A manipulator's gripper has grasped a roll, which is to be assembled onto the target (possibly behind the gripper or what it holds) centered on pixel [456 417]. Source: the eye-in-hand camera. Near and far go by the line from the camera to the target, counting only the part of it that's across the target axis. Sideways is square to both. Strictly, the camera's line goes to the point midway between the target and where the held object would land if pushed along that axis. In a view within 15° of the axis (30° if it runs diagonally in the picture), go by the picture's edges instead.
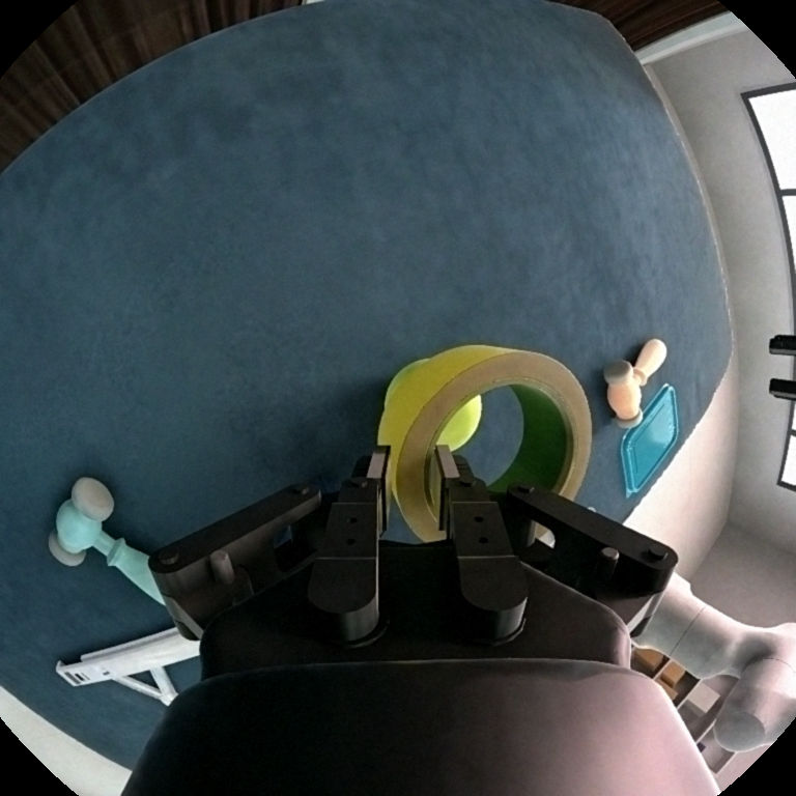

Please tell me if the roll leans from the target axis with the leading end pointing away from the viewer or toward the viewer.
away

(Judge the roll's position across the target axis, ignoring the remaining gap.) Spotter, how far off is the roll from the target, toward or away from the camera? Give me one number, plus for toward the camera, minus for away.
-5.4 mm

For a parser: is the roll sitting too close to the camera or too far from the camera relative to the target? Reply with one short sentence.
It is too far from the camera.

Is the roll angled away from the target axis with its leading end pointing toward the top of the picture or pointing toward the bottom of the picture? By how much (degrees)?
up, 4 deg

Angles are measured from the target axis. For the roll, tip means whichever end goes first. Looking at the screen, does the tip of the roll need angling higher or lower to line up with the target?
Lower

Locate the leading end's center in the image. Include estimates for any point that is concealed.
[467, 434]

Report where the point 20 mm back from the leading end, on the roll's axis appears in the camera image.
[482, 445]

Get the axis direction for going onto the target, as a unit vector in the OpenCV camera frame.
[-0.34, -0.19, 0.92]

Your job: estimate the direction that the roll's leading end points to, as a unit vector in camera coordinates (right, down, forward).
[-0.20, -0.19, 0.96]

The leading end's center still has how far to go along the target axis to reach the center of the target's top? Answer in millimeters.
11.2 mm

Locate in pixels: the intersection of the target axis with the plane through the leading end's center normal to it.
[465, 422]

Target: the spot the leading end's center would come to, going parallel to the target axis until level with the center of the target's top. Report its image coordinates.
[458, 429]

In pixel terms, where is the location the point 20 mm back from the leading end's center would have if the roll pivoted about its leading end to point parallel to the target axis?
[487, 445]

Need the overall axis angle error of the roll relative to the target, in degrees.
8 deg
